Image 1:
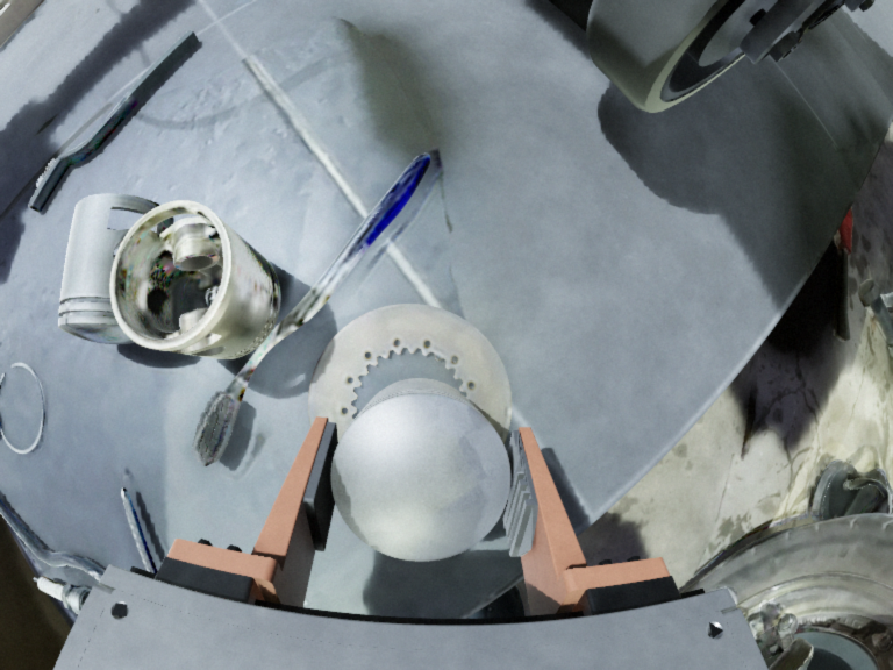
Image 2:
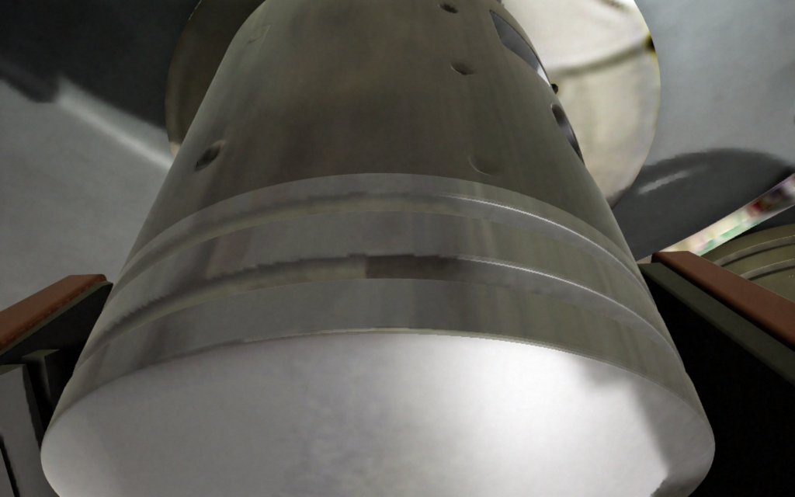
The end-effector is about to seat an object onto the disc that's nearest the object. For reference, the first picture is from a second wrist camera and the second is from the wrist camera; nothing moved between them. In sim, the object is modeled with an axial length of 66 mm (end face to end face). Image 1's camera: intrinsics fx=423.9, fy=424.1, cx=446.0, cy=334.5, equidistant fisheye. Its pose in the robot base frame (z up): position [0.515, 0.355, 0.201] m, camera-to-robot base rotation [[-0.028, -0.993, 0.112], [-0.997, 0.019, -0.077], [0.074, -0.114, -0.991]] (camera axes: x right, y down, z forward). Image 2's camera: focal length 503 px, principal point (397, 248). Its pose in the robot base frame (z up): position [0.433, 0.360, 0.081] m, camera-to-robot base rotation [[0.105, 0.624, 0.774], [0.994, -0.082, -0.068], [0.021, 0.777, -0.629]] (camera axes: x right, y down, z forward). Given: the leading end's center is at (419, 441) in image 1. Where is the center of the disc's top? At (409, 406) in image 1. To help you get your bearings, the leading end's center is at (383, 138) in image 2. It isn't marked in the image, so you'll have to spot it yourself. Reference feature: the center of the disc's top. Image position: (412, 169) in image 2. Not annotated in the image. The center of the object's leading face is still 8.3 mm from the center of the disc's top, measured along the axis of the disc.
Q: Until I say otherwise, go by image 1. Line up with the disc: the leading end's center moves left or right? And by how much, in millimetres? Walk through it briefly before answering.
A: Leading end at (419, 441), disc at (409, 406)
Gap along the axis ≈ 8.3 mm
Pushed straight on, it lands at (419, 438)
Its miss has a component of 9.7 px right
Scale that way ≈ 2.14 px/mm
Offset = 9.7 / 2.14 = 4.5 mm
=> Left, 4.5 mm
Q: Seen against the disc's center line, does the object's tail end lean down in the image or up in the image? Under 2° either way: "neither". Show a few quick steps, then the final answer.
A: Leading end at (419, 441)
50 mm back along its center line: (420, 473)
If it were straight, that would be at (421, 461)
The difference has a component of 12.4 px down in the image
At about 2.91 px/mm, that's 12.4 / 2.91 = 4.3 mm
Its tail end leans asin(4.3 / 50) = 5° that way, so its leading end points up in the image
=> Down
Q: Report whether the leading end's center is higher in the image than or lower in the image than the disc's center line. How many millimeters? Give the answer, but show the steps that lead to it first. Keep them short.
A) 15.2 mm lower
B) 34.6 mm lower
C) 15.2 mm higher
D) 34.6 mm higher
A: Leading end at (419, 441), disc at (409, 406)
Gap along the axis ≈ 8.3 mm
Pushed straight on, it lands at (419, 438)
Its miss has a component of 32.3 px down in the image
Scale that way ≈ 2.12 px/mm
Offset = 32.3 / 2.12 = 15.2 mm
=> A
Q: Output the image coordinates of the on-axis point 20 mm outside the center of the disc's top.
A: (409, 408)
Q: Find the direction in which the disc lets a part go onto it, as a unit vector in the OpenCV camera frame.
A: [-0.07, 0.11, 0.99]
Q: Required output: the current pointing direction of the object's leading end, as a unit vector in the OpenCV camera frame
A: [-0.07, 0.03, 1.00]
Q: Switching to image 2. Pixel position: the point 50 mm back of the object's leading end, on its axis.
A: (383, 404)
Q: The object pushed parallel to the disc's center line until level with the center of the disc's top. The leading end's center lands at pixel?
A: (383, 110)
